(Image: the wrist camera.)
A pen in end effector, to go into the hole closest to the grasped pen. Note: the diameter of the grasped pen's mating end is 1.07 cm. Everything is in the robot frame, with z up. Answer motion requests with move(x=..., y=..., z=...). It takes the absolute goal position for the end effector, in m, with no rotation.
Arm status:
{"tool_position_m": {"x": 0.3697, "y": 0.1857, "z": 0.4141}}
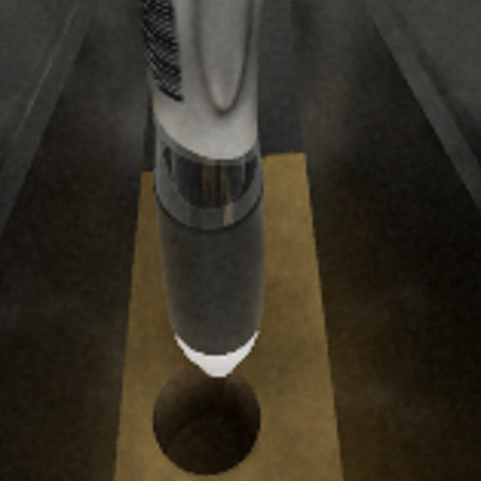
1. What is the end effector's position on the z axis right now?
0.4141 m
